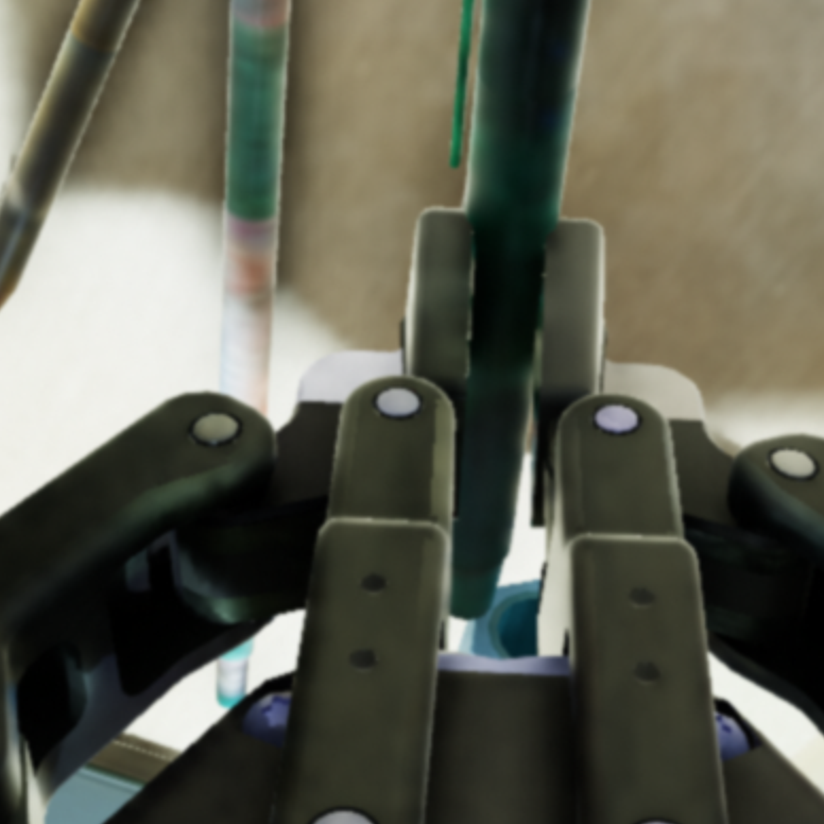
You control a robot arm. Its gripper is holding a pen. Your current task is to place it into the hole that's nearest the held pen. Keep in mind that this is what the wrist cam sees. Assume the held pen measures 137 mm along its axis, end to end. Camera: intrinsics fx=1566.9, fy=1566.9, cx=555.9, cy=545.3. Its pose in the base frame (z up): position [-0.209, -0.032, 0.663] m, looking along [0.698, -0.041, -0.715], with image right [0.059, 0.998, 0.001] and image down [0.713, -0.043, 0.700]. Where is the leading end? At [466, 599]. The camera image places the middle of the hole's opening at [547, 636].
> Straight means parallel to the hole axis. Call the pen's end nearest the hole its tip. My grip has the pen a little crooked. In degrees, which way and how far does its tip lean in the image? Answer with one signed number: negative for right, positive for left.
-7°

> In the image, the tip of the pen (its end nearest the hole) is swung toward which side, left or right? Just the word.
right

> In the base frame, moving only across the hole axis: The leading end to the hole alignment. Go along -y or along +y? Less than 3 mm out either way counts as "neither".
+y

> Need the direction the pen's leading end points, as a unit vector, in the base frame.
[0.98, -0.18, -0.07]

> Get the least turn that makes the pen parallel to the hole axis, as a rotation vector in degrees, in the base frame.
[-1, -4, -8]

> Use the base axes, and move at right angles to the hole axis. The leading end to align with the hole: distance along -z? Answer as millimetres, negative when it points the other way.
-0.1

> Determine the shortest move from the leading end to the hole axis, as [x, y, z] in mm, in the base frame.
[4.8, 14.1, 0.1]
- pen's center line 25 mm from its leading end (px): [478, 493]
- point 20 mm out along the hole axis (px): [580, 553]
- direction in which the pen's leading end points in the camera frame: [-0.12, 0.66, 0.74]
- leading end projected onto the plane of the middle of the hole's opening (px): [459, 620]
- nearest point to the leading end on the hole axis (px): [555, 616]
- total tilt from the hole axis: 9 deg
